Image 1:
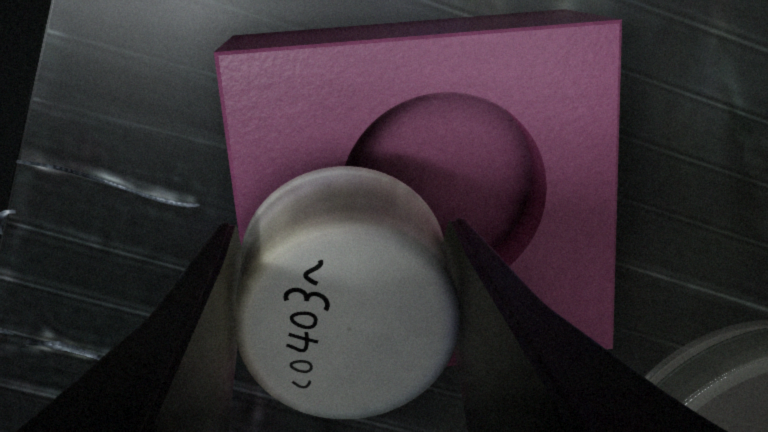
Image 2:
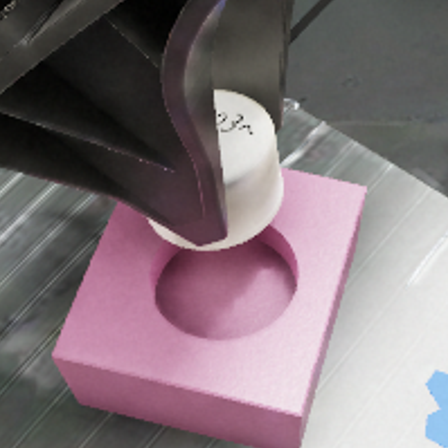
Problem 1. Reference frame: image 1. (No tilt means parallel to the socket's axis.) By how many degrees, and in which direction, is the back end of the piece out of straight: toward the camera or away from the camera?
4°, away from the camera
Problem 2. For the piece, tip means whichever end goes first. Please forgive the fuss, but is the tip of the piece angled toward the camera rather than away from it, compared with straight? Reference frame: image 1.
Yes
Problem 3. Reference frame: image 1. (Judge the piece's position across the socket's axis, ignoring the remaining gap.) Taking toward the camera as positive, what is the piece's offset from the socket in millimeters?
-4.8 mm
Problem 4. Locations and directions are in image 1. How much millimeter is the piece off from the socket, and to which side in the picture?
23.1 mm to the left
